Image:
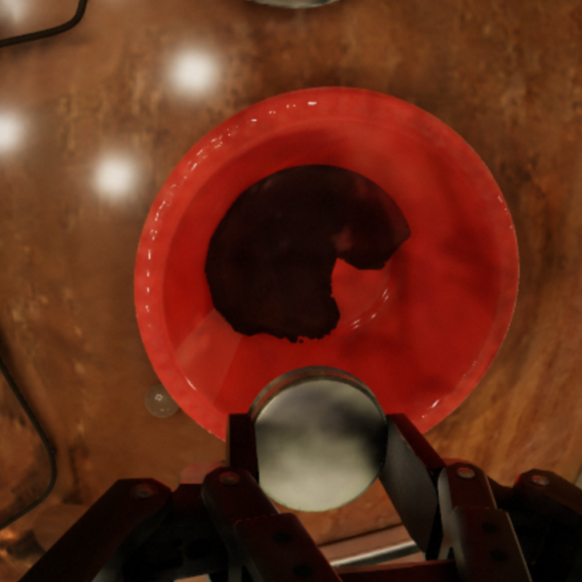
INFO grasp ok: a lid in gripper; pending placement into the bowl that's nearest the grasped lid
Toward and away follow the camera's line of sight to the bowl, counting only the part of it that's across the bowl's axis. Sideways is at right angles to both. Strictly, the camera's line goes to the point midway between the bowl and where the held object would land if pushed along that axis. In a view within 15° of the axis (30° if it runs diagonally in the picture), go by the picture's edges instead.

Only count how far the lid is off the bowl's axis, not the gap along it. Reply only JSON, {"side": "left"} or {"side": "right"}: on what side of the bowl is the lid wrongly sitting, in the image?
{"side": "left"}
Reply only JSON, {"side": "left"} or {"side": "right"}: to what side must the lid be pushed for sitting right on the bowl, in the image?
{"side": "right"}
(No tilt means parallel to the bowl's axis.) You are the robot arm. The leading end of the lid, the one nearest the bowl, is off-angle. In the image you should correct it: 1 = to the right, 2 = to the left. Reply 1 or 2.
1
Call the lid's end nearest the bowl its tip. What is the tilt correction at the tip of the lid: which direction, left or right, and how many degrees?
Right, 7°
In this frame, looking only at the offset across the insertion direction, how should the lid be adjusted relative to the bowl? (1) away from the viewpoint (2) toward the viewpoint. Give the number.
2
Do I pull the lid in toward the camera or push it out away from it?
Pull it in toward the camera, 21.8 mm.
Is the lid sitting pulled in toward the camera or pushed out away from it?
Pushed out away from the camera, 21.8 mm.
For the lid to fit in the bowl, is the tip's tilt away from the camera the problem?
Yes
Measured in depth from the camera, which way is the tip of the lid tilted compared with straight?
Away from the camera
